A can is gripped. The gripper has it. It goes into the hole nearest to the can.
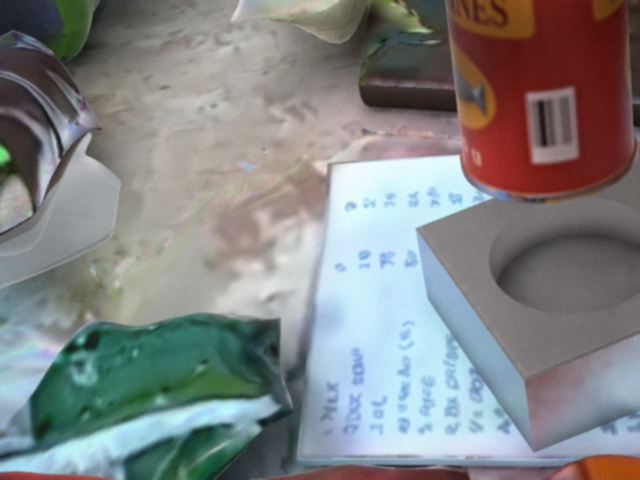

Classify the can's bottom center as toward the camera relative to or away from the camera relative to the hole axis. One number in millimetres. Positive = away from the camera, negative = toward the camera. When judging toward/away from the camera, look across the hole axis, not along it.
4

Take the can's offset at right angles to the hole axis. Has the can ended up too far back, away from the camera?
Yes

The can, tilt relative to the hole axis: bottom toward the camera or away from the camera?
toward

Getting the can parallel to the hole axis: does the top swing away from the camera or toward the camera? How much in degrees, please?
8° toward
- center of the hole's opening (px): [575, 253]
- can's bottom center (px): [548, 157]
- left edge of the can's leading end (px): [460, 165]
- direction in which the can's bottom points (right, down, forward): [0.14, 0.83, 0.54]
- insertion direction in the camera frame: [0.17, 0.74, 0.65]
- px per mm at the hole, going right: 3.1

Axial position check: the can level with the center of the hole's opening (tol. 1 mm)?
no
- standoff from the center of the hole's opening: 38 mm
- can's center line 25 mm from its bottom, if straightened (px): [541, 93]
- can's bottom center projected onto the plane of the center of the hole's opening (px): [557, 247]
